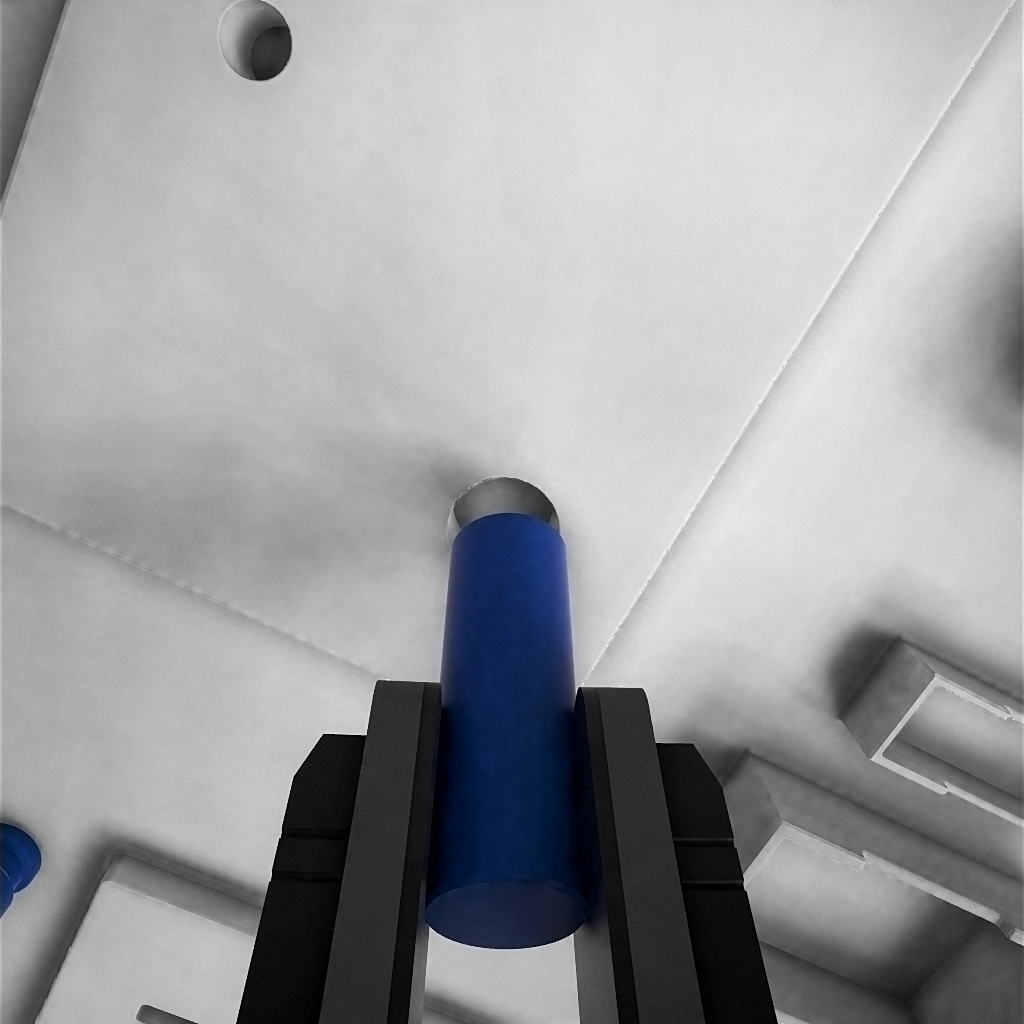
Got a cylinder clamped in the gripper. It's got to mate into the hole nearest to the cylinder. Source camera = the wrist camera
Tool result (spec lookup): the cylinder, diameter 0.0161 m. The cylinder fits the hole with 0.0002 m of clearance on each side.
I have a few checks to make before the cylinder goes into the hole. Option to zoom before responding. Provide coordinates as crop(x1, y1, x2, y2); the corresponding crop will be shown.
crop(200, 390, 780, 970)
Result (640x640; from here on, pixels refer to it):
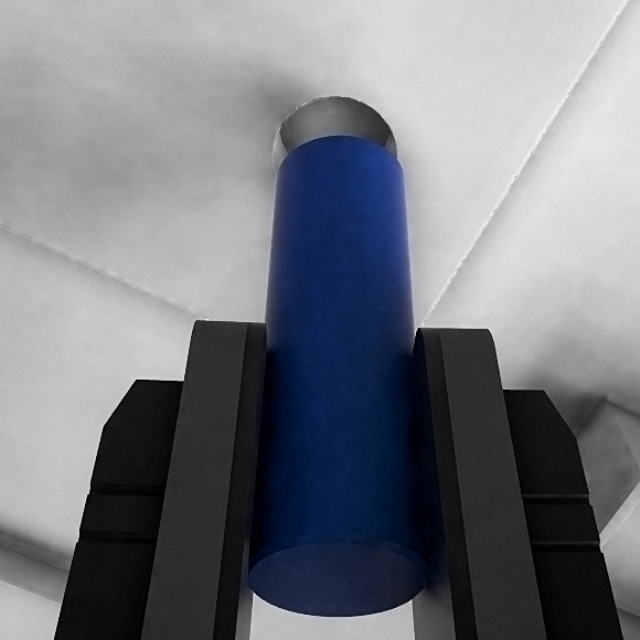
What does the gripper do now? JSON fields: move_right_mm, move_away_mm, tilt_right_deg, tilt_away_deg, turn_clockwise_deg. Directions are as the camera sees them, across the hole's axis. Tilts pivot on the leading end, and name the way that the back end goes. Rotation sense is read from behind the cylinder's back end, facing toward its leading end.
{"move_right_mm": -0.7, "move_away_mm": 0.6, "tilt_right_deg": 1, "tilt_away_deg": -23, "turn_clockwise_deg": 0}
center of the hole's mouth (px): (334, 155)
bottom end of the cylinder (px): (340, 180)
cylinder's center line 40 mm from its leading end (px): (337, 481)
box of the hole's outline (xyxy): [273, 96, 396, 212]
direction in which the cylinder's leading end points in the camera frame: [0.01, -0.67, 0.75]
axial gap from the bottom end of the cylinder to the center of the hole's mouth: 11 mm
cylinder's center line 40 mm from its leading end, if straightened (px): (344, 351)
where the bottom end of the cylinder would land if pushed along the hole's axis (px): (340, 151)
